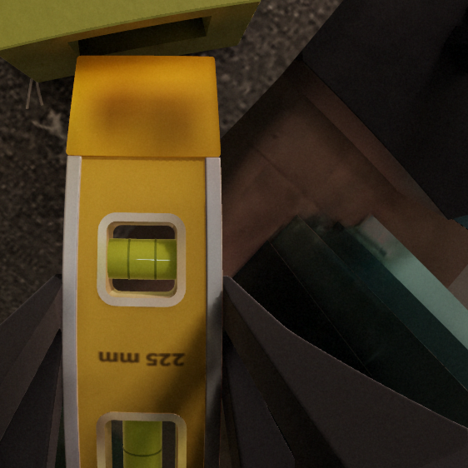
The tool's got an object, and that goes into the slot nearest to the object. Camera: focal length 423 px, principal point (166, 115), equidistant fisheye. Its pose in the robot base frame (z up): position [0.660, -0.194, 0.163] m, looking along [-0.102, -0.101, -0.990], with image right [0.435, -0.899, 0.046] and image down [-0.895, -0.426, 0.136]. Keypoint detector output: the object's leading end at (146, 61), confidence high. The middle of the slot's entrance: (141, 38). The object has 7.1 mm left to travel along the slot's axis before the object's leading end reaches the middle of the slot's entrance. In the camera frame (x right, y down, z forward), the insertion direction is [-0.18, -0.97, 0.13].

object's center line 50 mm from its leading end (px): (142, 238)
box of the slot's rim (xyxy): [67, 15, 211, 59]
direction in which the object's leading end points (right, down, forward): [0.00, -0.95, 0.31]
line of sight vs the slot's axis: 72 deg
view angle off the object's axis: 65 deg
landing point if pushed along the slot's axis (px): (141, 38)

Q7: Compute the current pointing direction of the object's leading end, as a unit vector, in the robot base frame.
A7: [0.82, 0.37, -0.44]

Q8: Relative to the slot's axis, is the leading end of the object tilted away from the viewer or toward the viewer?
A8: away

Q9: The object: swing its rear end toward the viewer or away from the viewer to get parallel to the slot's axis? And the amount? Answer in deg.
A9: away, 11 deg

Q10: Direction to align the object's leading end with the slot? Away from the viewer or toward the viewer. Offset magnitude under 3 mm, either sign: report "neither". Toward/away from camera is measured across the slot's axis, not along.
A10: neither

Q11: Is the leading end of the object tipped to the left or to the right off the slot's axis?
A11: right

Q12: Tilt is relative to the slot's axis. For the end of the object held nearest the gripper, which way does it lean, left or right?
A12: left

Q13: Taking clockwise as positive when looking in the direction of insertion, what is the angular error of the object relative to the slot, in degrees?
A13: 3°

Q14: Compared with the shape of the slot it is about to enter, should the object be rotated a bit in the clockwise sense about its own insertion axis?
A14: No

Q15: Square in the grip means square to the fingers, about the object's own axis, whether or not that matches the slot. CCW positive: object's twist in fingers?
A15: +2°

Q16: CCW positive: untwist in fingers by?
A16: -2°

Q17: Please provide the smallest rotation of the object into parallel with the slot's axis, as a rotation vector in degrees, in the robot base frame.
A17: [9, -7, 10]

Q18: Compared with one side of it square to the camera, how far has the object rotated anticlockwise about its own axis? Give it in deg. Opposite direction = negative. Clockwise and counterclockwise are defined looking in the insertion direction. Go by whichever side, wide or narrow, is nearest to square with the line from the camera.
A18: 2

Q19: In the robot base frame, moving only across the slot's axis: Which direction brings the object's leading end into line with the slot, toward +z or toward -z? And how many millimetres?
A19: -z, 0.1 mm
